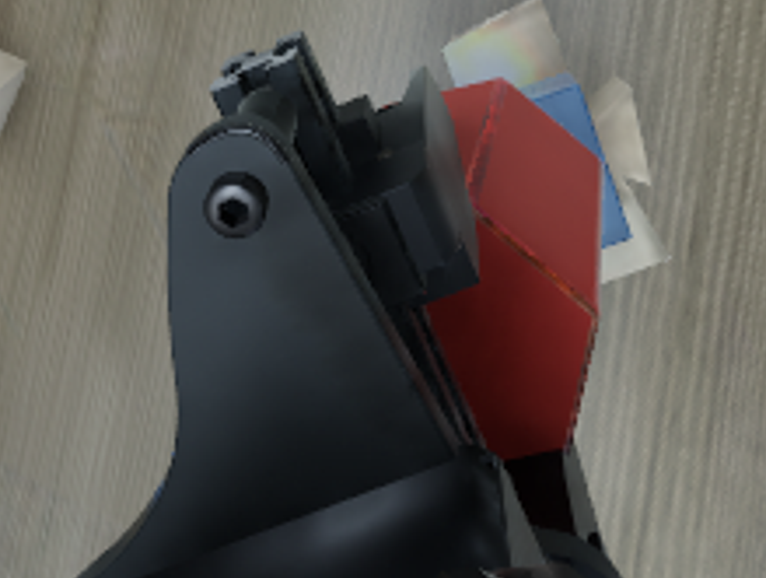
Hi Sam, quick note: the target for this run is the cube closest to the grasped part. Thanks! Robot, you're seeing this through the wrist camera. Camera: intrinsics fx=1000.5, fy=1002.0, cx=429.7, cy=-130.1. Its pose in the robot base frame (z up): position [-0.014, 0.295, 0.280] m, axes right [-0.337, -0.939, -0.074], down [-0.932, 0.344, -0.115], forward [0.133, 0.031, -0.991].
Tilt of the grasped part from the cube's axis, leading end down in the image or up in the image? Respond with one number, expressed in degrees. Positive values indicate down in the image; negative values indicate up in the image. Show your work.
Leading end at x=479, y=193
30 mm back along its center line: x=451, y=301
If it were straight, that would be at x=473, y=235
The difference has a component of 69.0 px down in the image
At about 7.26 px/mm, that's 69.0 / 7.26 = 9.5 mm
Its tail end leans asin(9.5 / 30) = 18° that way, so its leading end points up in the image
=> -18

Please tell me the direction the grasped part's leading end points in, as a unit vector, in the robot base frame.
[0.26, -0.21, -0.94]

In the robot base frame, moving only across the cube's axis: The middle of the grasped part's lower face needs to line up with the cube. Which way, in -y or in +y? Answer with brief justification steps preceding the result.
Move right ≈ 9.0 mm, along [-0.34, -0.94, 0.00]
Move down in the image ≈ 1.9 mm, along [-0.94, 0.34, 0.00]
y: 9.0 × -0.94 + 1.9 × 0.34 = -7.8 mm
=> -y

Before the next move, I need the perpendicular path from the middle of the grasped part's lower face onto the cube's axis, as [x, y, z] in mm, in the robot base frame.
[-4.9, -7.8, 0.0]

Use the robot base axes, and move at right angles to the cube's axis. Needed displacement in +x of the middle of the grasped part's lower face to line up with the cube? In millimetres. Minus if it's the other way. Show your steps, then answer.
Move right ≈ 9.0 mm, along [-0.34, -0.94, 0.00]
Move down in the image ≈ 1.9 mm, along [-0.94, 0.34, 0.00]
x: 9.0 × -0.34 + 1.9 × -0.94 = -4.8 mm
=> -4.8

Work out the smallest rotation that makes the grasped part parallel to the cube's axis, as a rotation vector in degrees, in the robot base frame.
[12, 15, 0]
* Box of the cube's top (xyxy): [426, 82, 635, 291]

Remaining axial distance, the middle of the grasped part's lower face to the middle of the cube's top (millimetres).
Can't tell exactly from nearly end-on: about 3 to 24 mm. A side view would settle it.
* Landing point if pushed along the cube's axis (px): x=481, y=175
